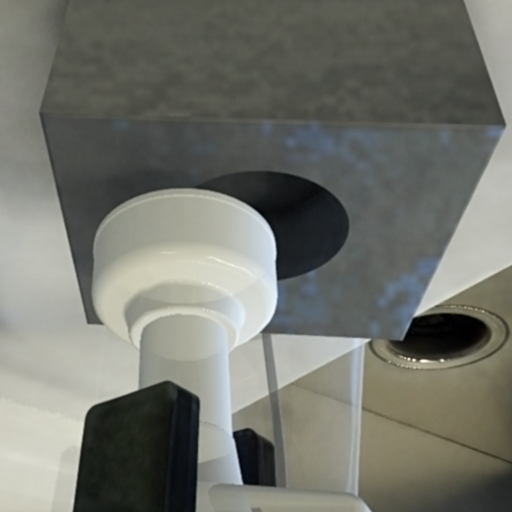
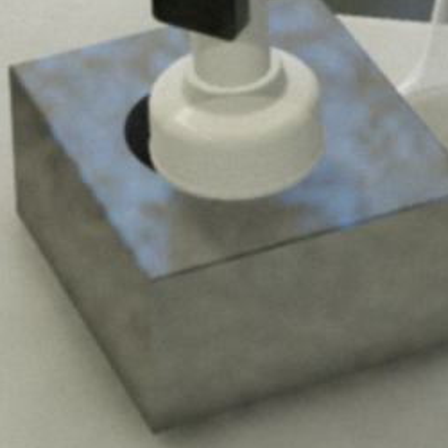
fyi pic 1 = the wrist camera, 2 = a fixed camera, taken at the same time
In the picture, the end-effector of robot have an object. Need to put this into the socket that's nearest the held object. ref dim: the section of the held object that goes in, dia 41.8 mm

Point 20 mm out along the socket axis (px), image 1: (257, 304)
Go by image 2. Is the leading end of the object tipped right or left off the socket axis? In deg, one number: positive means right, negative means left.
4
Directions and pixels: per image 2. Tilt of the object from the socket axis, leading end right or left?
Right
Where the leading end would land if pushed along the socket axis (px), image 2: (237, 169)
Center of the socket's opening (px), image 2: (211, 129)
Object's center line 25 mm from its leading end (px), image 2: (231, 60)
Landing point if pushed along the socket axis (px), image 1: (185, 227)
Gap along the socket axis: 6.9 mm
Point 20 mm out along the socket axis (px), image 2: (211, 62)
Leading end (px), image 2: (238, 146)
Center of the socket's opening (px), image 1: (256, 231)
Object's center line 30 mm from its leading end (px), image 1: (182, 365)
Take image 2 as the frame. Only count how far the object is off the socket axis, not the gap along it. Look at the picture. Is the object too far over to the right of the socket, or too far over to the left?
right
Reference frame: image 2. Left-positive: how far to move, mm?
6.4 mm
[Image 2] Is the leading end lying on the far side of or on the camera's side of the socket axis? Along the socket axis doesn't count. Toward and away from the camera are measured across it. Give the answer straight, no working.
Camera's side
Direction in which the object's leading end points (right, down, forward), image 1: [0.03, -0.74, 0.67]
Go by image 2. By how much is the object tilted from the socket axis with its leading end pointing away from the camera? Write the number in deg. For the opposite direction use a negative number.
-1
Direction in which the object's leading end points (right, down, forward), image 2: [0.07, 0.79, 0.61]
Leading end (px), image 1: (184, 251)
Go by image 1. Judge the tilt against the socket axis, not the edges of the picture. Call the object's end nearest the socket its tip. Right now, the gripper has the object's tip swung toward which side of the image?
Left
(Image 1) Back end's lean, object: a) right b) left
a
